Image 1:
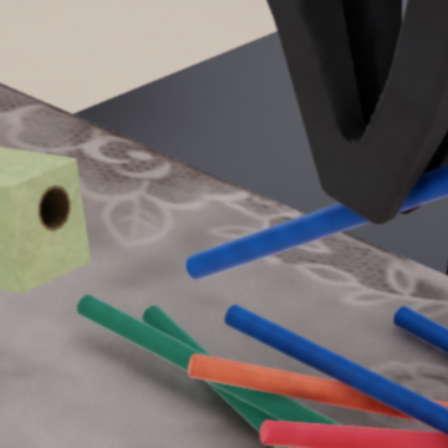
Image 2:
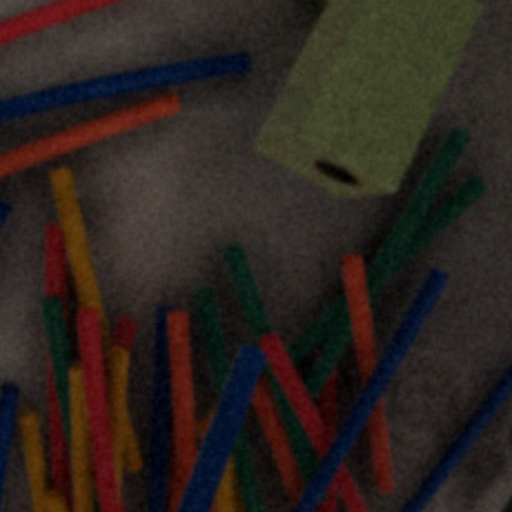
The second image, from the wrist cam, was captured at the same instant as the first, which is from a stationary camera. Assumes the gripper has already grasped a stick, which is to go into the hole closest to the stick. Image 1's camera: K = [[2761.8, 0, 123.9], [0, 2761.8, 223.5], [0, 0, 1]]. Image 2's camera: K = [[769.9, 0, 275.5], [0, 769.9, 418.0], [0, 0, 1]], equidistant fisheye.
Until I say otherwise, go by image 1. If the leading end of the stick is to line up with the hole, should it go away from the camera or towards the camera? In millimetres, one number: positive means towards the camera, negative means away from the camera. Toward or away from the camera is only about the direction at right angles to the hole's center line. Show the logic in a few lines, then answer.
Image 1: leading end at (195, 267), hole at (54, 208)
Image 2: leading end at (254, 350), hole at (336, 173)
Let g be the gap along the axis, d the offset away from image 1's camera, and s the offset downward in image 1
s ≈ 6.4 mm
In image 1 it looks 27.3 mm out along the axis: 0.71 g + 0.7 d - 0.01 s = 27.3
In image 2 it looks 32.9 mm out along the axis: 0.97 g + 0.19 d + 0.18 s = 32.9
Solving: g = 31.3 mm, d = 7.4 mm
Final answer: +7.4
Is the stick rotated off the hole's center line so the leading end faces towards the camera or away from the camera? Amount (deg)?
away, 13 degrees
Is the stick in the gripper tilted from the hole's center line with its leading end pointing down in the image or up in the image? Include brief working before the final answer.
Leading end at (195, 267)
50 mm back along its center line: (370, 207)
If it were straight, that would be at (410, 306)
The difference has a component of 90.2 px up in the image
At about 5.87 px/mm, that's 90.2 / 5.87 = 15.4 mm
Its rear end leans asin(15.4 / 50) = 18° that way, so its leading end points down in the image
Final answer: down
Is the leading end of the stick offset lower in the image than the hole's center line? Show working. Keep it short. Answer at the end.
Leading end at (195, 267), hole at (54, 208)
Gap along the axis ≈ 31.5 mm
Pushed straight in, it lands at (74, 245)
Its miss has a component of 33.8 px down in the image
Scale that way ≈ 5.25 px/mm
Offset = 33.8 / 5.25 = 6.4 mm
Final answer: yes
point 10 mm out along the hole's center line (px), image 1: (92, 214)
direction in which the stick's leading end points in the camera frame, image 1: [-0.57, 0.22, 0.79]
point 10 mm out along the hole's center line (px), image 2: (310, 227)
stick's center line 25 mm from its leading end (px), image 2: (202, 485)
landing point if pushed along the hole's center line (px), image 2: (331, 186)
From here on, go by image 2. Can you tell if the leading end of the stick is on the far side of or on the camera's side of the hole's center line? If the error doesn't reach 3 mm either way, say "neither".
far side
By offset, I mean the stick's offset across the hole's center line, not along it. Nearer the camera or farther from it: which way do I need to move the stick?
Nearer the camera.
